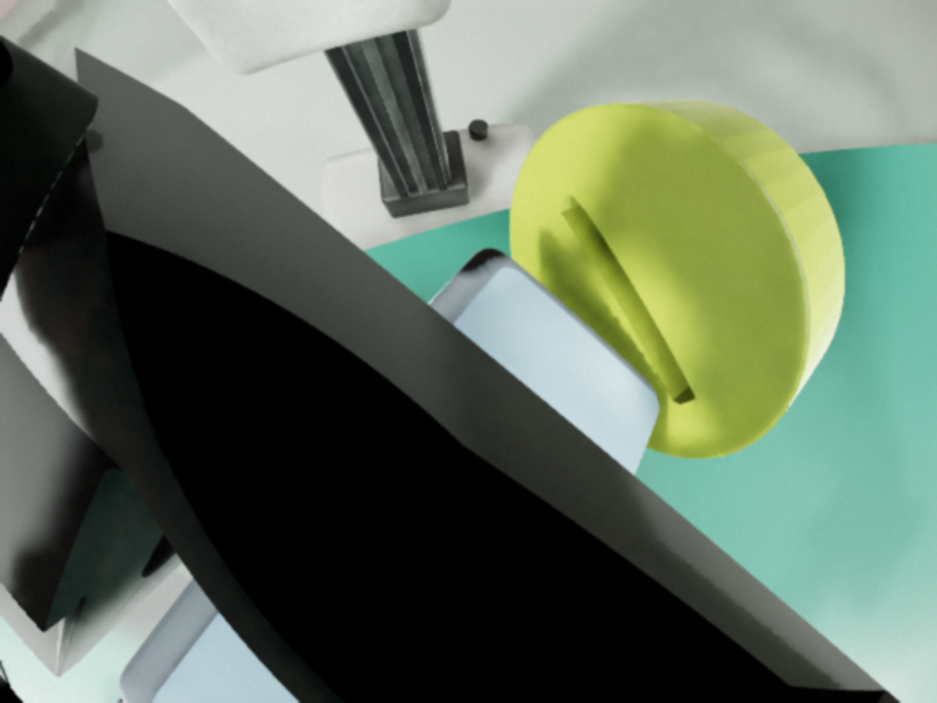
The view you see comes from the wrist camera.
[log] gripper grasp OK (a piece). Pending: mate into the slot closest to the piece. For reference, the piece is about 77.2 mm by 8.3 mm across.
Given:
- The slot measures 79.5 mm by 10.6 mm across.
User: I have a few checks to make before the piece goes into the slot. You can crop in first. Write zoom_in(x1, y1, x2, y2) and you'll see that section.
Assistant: zoom_in(430, 60, 820, 450)
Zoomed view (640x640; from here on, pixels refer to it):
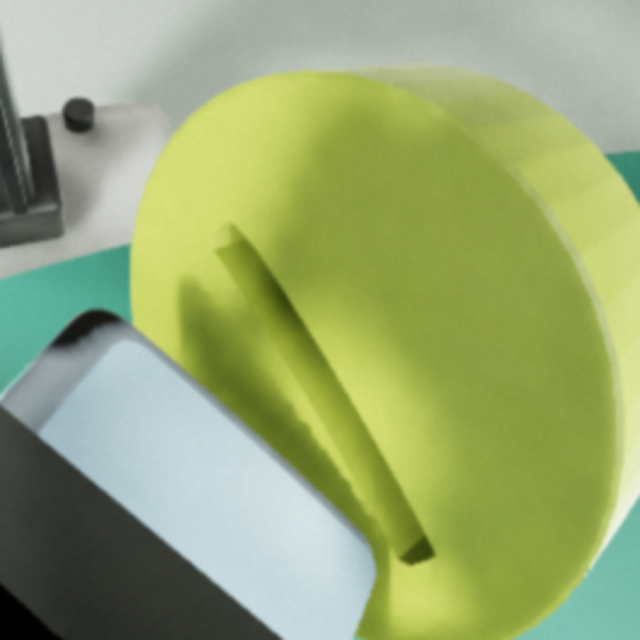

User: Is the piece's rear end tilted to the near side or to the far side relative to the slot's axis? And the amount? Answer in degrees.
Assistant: Near side, 9°

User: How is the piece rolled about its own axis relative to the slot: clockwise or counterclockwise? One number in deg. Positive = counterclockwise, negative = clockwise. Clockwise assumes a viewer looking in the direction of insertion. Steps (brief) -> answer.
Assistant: Across its leading end, its midline runs from [103, 312] to [362, 543]
Matched to the slot, that would run from [105, 310] to [360, 544]
So it's rolled about 1° counterclockwise
=> 1

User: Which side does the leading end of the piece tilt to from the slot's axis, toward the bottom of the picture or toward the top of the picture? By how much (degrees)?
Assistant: Up, 22°

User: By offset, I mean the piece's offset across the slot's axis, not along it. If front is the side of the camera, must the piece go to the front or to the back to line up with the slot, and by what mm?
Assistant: To the front, 7.9 mm.

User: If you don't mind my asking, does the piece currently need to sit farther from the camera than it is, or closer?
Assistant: closer
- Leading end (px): [241, 431]
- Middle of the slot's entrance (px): [324, 391]
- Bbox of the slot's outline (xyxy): [213, 223, 429, 562]
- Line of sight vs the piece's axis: 47°
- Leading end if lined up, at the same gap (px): [266, 424]
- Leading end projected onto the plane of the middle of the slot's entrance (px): [298, 399]
